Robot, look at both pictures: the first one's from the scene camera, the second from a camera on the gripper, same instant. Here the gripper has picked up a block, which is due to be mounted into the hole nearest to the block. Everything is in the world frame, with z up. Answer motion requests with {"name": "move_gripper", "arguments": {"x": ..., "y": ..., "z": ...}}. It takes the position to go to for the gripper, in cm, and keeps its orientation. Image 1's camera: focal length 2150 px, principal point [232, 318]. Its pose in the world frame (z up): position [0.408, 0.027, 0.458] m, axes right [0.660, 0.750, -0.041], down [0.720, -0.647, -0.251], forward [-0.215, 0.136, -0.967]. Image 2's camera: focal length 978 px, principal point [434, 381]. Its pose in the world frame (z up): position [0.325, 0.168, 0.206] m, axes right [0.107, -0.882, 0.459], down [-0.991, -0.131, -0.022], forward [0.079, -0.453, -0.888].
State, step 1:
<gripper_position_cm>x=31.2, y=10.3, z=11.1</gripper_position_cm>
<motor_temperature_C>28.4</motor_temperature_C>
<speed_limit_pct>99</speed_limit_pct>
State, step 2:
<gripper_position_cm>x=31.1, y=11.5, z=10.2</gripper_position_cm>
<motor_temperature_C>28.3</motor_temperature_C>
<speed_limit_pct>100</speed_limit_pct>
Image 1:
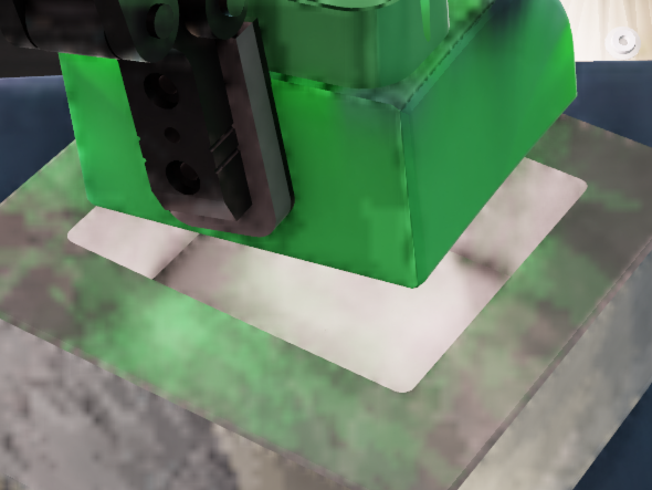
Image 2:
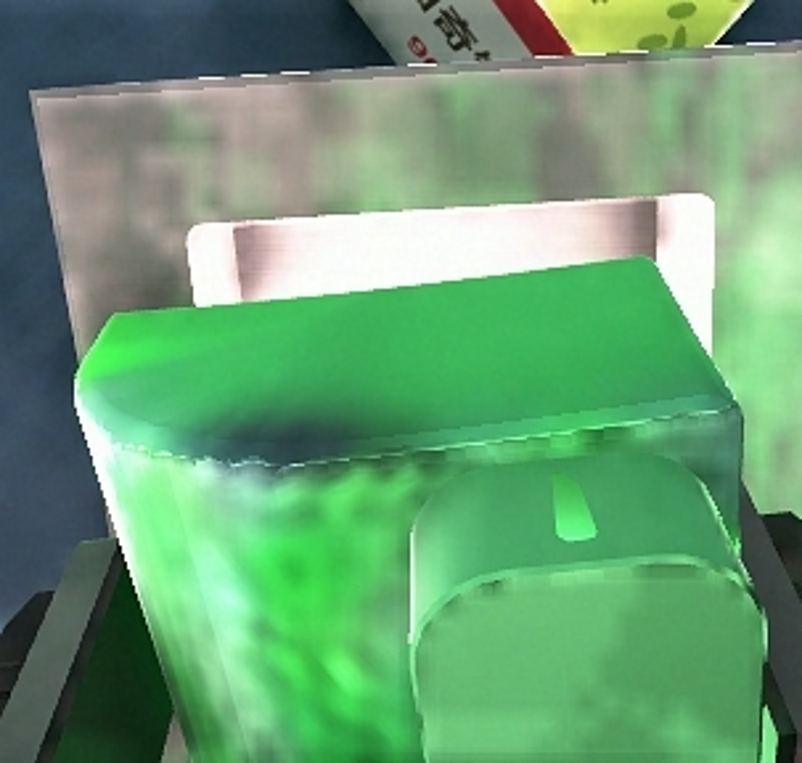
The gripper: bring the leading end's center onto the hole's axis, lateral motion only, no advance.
{"name": "move_gripper", "arguments": {"x": 31.5, "y": 11.0, "z": 10.6}}

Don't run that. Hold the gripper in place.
{"name": "move_gripper", "arguments": {"x": 31.1, "y": 11.5, "z": 10.2}}
